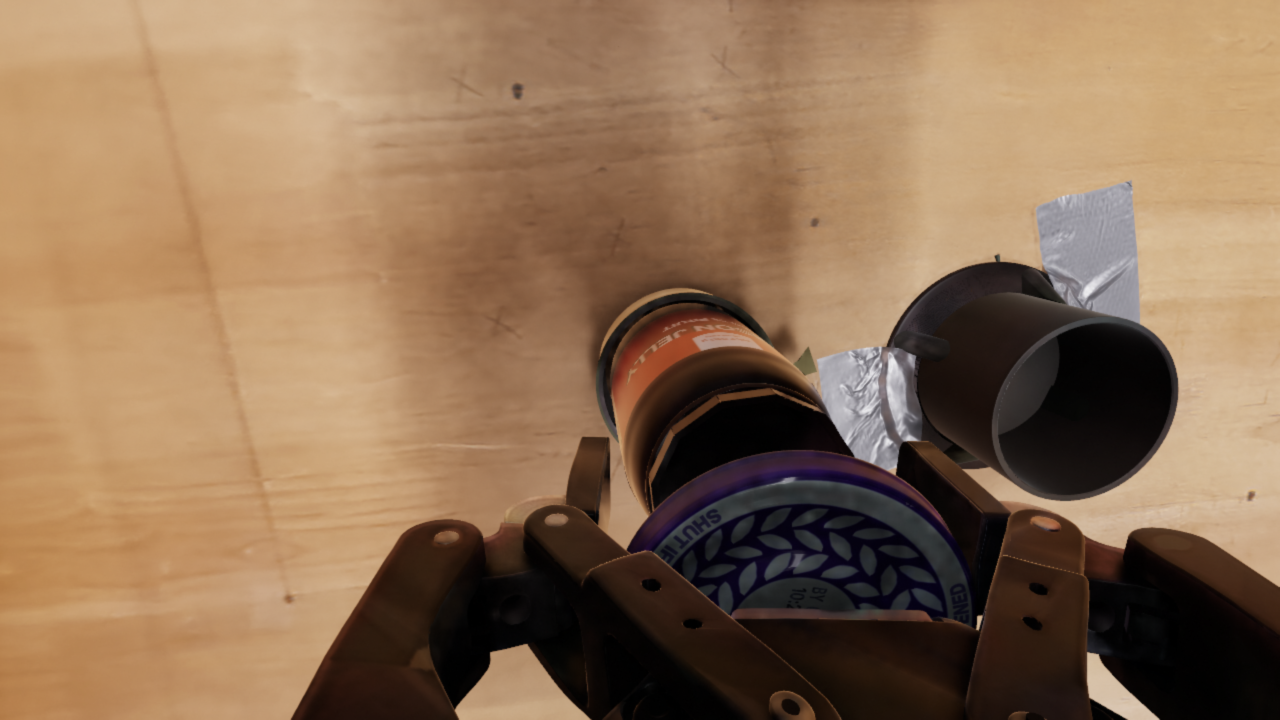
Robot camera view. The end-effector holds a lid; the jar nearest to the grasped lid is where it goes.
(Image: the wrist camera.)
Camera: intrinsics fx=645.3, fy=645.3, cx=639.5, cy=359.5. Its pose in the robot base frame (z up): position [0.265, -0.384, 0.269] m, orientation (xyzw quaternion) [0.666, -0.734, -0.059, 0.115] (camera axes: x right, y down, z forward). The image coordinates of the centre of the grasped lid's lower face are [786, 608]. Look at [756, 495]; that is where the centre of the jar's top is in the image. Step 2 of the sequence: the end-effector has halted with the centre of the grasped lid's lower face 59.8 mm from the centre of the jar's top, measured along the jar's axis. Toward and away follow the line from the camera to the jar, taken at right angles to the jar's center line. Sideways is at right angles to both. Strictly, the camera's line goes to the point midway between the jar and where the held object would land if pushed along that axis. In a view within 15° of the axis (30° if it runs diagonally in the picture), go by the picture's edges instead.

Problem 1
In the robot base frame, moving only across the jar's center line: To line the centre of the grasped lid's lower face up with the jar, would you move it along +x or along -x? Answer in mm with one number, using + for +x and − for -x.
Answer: -6.5
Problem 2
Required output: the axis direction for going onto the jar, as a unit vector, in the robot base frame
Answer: [0.00, 0.00, -1.00]
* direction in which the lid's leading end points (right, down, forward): [0.00, -0.28, 0.96]
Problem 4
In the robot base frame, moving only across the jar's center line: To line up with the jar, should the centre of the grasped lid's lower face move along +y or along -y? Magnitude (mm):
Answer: -y, 10.0 mm
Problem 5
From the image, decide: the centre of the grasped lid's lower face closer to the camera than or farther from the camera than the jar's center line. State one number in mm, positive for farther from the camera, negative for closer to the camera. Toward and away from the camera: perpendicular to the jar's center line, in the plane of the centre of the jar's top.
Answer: -9.9
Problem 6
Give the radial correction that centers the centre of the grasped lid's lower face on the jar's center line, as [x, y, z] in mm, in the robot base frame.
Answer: [-6.5, -10.0, 0.0]
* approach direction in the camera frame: [-0.09, -0.24, 0.97]
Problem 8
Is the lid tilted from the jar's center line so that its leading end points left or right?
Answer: right
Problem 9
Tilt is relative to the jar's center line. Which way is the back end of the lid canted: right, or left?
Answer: It's canted left.
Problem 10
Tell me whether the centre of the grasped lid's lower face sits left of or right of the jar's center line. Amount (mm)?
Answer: left, 6.5 mm
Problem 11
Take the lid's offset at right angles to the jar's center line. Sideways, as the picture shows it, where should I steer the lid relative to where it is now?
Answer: Further right
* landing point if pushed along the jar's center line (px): [720, 479]
